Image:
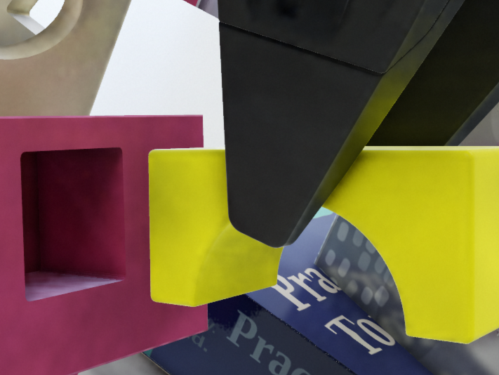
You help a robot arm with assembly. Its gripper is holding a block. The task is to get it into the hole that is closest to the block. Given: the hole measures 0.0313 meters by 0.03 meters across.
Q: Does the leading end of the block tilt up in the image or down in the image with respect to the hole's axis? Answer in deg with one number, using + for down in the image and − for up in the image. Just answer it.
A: -1

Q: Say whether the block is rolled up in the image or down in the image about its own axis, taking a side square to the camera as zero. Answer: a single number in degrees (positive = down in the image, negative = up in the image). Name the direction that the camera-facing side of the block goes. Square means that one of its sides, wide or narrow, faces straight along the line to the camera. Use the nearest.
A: 7

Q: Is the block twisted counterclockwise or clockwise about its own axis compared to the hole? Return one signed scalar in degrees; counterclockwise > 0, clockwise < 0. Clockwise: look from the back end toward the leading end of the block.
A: -1

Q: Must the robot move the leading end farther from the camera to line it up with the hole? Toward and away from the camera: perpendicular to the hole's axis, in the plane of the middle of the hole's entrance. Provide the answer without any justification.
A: No

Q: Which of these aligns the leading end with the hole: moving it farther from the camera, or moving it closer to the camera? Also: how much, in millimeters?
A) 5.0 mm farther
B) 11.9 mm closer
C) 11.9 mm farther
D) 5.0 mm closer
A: D
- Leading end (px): [194, 219]
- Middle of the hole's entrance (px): [76, 220]
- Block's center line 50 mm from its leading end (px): [442, 235]
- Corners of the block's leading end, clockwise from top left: [145, 149], [235, 146], [236, 280], [147, 302]
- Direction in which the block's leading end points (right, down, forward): [-0.77, -0.02, 0.63]
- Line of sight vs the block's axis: 54°
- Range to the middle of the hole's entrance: 19.4 cm
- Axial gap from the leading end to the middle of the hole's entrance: 26.9 mm
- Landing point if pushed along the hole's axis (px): [92, 214]
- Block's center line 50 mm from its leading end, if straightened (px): [443, 232]
